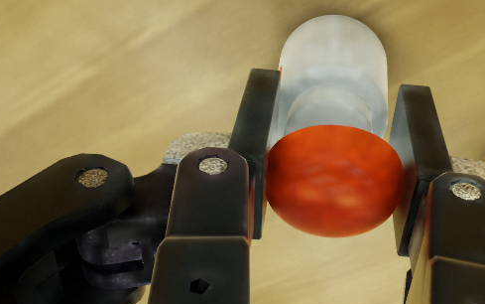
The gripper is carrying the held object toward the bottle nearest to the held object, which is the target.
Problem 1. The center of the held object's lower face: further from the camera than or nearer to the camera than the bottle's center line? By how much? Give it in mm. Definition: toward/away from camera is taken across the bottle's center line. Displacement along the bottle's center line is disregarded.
nearer, 2.3 mm
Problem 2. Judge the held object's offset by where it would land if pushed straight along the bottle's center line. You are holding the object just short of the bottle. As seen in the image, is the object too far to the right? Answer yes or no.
Yes
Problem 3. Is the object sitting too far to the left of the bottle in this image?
No
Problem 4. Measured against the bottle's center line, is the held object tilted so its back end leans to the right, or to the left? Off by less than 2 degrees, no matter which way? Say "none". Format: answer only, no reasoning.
none
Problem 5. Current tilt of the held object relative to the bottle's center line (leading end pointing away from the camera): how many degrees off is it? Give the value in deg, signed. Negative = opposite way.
-20
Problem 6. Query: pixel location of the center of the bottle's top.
[327, 141]
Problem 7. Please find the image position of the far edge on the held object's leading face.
[330, 209]
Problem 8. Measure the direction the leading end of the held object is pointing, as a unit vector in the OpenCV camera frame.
[0.08, -0.77, 0.63]
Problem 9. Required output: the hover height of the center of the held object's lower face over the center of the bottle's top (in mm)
17.2 mm
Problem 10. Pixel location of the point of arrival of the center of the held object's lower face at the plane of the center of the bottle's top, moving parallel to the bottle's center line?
[334, 133]
